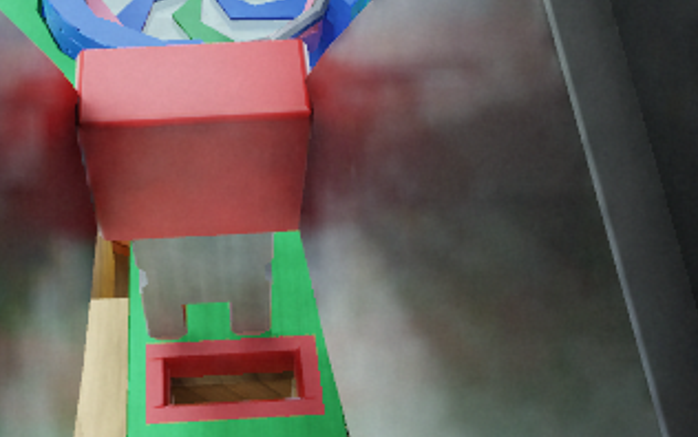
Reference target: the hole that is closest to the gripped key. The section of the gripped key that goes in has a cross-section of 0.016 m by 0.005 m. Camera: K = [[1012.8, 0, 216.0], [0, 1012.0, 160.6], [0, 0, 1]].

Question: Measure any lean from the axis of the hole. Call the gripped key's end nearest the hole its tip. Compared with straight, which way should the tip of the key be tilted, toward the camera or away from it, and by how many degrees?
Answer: Toward the camera, 7°

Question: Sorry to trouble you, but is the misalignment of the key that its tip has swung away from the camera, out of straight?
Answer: Yes

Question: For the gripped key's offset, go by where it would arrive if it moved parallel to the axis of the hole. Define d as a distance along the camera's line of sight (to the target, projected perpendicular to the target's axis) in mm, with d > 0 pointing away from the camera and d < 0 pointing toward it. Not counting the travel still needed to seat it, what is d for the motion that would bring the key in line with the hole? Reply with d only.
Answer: -6

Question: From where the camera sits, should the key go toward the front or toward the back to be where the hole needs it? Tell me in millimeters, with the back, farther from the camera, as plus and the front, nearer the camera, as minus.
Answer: -6 mm

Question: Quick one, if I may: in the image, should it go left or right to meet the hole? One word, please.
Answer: right

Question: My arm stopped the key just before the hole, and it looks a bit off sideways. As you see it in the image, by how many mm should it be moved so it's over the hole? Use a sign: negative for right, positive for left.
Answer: -3 mm

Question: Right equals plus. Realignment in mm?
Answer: 3 mm
